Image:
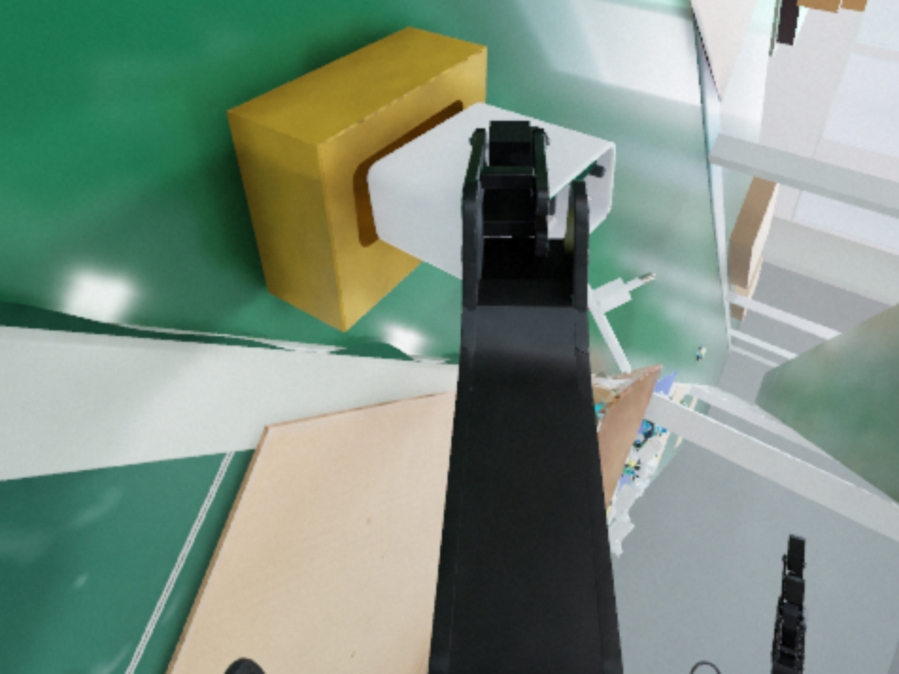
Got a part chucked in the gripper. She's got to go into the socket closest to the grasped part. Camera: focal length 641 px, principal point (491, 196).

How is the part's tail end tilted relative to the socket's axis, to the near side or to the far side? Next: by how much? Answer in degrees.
near side, 7 degrees
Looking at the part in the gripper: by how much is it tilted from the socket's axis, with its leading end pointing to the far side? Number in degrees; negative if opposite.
7
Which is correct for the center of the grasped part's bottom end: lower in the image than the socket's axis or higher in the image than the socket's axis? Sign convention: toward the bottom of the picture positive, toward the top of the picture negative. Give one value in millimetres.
-3.0
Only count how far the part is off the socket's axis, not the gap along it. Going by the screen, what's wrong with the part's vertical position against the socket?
It's high
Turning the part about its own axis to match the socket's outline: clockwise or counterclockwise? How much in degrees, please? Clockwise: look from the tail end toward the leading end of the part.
clockwise, 1 degree
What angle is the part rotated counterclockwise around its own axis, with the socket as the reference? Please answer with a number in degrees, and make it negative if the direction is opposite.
1
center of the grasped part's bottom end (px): (431, 167)
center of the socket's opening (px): (415, 170)
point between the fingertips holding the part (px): (522, 185)
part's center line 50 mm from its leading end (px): (551, 214)
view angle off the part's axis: 53 degrees
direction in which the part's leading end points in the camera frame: [-0.79, -0.31, 0.52]
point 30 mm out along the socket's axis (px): (486, 196)
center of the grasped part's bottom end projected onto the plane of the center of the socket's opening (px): (415, 161)
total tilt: 7 degrees
